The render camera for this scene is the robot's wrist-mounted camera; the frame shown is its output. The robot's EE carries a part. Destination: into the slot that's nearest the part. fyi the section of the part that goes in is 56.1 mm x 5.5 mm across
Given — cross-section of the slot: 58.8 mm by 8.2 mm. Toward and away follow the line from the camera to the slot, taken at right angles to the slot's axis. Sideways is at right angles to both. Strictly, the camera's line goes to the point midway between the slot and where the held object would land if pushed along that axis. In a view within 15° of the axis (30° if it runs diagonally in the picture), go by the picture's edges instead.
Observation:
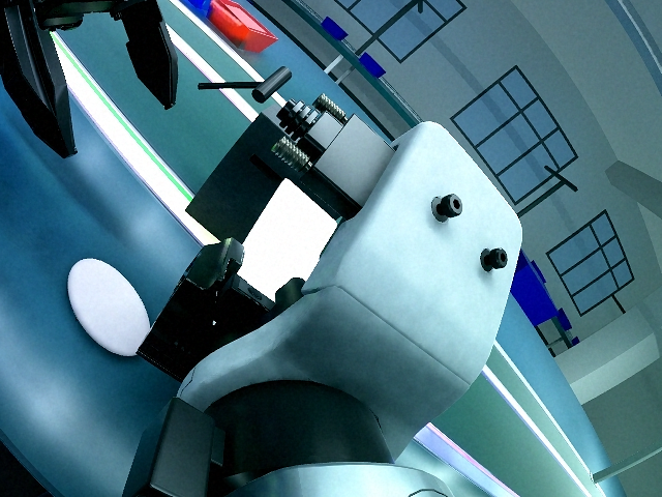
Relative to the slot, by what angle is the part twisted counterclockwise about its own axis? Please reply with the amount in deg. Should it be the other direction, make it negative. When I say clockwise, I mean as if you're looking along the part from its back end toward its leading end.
0.6

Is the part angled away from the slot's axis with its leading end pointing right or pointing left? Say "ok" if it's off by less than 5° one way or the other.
ok

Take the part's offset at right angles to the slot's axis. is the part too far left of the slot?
no

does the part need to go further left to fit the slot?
yes

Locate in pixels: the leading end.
[310, 202]

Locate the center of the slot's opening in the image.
[277, 180]

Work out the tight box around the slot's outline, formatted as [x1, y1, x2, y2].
[249, 154, 306, 205]

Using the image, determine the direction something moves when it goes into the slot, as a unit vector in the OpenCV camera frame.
[0.13, -0.55, 0.83]

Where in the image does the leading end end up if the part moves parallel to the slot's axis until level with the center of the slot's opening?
[312, 197]

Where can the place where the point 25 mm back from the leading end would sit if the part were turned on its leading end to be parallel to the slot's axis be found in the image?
[304, 216]
